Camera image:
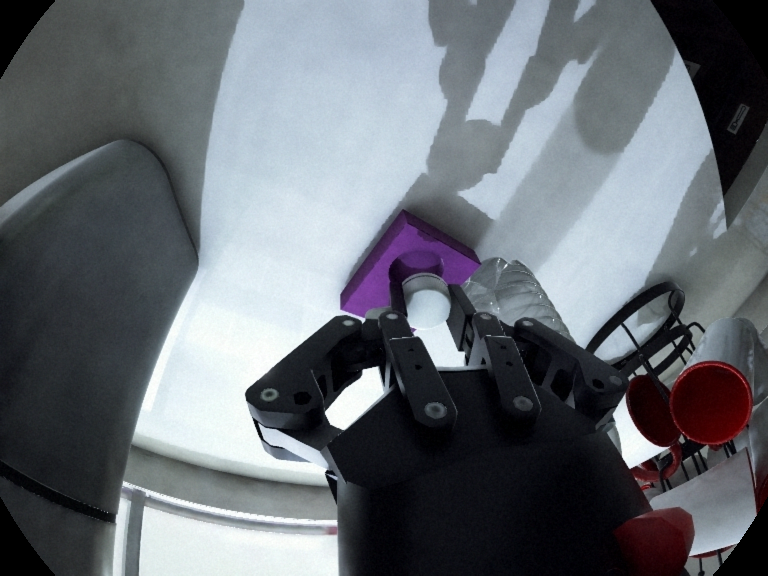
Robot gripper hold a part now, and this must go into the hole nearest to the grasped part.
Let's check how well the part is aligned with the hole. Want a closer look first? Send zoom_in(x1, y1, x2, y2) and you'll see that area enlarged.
zoom_in(340, 210, 470, 340)
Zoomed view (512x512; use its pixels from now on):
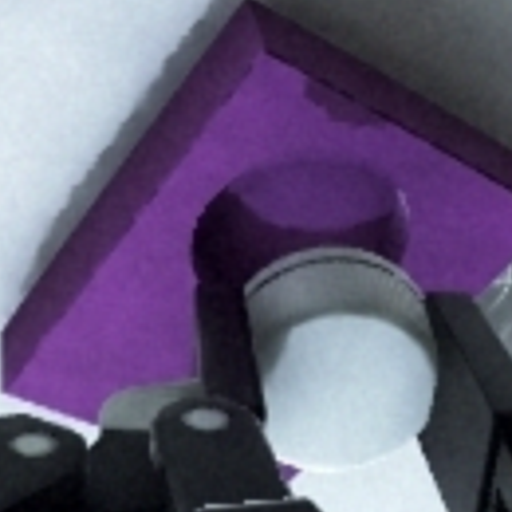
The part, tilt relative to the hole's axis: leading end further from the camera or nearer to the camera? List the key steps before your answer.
If it were straight, the part would be seen about 46° from end-on
It's seen about 35° from end-on
Its back end leans 46 - 35 = 11° nearer to the camera, so its leading end points further from the camera
Answer: Further
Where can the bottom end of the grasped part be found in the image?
(327, 334)
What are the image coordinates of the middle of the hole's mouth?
(302, 243)
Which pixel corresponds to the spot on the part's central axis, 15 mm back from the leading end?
(338, 396)
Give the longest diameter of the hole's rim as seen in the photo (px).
223 px
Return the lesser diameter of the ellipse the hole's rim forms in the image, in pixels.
168 px
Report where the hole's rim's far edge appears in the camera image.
(323, 320)
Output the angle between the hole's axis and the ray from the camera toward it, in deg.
41°
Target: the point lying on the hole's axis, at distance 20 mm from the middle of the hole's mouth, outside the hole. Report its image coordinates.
(326, 328)
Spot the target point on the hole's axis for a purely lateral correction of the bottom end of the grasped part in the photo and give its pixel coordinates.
(328, 337)
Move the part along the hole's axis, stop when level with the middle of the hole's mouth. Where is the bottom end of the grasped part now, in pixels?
(301, 241)
